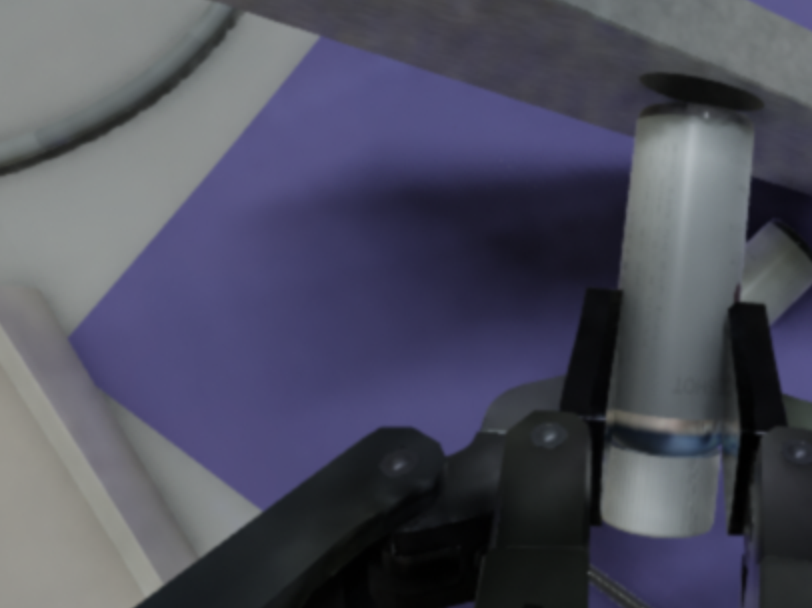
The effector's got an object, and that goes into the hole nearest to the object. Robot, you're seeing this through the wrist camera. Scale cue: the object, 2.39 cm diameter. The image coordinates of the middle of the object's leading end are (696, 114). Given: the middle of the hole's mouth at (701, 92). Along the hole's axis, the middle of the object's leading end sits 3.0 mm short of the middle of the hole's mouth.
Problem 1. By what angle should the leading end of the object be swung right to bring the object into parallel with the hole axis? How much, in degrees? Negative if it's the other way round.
+7
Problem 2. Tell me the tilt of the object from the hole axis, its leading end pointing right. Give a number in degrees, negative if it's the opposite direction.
-7
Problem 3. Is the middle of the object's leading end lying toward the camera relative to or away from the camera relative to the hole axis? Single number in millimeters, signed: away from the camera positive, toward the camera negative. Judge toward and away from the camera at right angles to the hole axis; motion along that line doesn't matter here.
+7.2
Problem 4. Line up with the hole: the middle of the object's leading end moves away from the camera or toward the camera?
toward
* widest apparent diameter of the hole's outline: 128 px
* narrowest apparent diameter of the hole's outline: 27 px
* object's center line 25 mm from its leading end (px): (684, 237)
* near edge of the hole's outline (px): (704, 78)
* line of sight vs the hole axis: 78°
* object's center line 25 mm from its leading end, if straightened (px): (670, 235)
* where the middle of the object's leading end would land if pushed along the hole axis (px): (699, 100)
